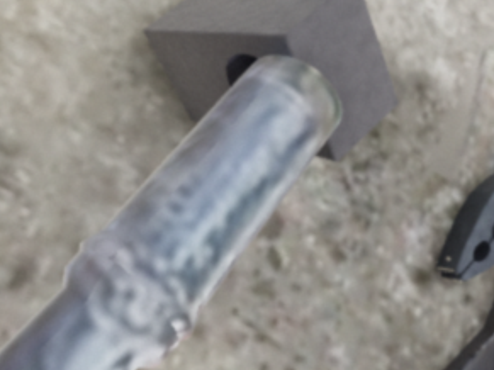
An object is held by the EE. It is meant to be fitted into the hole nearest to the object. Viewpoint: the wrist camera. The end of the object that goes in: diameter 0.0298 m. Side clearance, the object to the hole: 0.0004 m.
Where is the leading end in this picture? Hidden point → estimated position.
[292, 96]

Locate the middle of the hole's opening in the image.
[260, 93]

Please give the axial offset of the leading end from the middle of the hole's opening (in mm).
3.8 mm

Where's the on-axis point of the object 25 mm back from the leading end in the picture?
[245, 154]

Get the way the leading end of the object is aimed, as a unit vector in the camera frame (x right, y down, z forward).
[0.62, -0.65, 0.44]

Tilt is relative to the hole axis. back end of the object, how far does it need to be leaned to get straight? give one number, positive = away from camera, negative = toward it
+9°

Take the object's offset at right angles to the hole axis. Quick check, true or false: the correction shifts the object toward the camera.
False

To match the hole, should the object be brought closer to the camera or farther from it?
Farther

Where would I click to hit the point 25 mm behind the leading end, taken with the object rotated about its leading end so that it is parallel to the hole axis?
[231, 149]

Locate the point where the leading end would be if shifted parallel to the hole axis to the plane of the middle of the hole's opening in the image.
[300, 89]

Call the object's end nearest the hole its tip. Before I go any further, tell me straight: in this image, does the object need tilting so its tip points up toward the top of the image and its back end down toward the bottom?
No
